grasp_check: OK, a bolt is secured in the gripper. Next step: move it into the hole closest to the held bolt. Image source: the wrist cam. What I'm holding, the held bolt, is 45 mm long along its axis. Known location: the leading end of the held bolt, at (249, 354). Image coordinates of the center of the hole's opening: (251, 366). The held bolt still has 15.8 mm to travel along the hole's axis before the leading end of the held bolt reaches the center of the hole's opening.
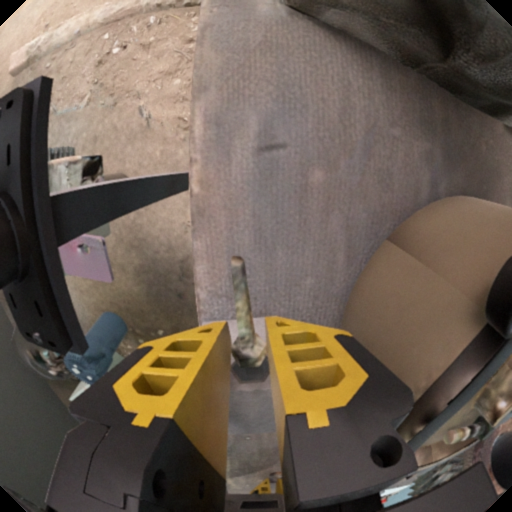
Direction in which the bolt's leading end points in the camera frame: [0.11, 0.88, 0.47]
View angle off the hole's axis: 42°
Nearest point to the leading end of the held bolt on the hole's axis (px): (247, 343)
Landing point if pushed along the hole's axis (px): (253, 377)
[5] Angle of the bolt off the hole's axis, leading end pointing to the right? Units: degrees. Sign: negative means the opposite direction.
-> 1
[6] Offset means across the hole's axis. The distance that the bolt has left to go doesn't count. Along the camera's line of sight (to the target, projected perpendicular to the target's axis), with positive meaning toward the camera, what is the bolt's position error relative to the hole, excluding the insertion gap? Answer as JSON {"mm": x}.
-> {"mm": 7.1}
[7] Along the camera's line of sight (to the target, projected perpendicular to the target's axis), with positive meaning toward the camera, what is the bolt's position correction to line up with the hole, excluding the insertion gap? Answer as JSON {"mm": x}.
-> {"mm": -7.1}
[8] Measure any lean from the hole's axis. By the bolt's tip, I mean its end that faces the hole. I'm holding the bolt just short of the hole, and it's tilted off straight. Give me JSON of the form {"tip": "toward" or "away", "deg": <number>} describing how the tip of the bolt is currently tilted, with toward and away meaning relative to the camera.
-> {"tip": "away", "deg": 6}
